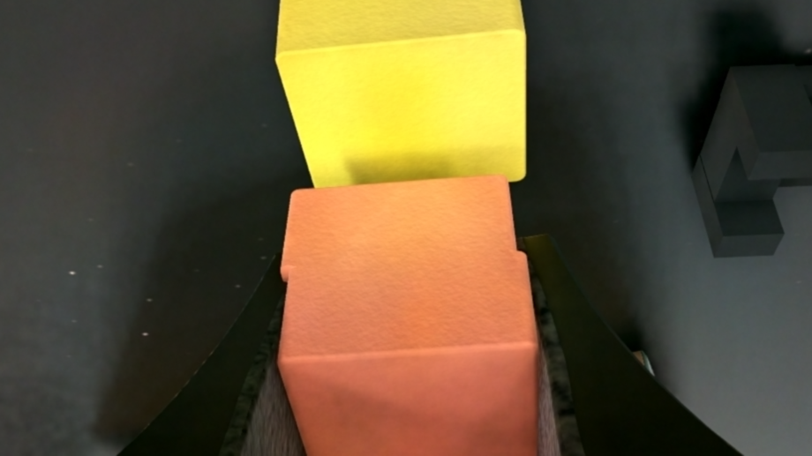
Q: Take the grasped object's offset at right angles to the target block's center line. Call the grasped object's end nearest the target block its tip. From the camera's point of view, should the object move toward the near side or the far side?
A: Toward the near side.

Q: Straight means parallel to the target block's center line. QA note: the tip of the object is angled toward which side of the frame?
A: Right

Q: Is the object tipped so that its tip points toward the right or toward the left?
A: Its tip points toward the right.

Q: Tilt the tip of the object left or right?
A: Left

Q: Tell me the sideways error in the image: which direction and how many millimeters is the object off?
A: Left, 1.1 mm

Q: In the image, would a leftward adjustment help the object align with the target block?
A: No

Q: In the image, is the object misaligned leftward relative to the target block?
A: Yes

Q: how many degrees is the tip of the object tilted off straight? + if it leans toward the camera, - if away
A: -11°

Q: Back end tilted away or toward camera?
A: toward

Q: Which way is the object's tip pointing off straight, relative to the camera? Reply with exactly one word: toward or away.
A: away
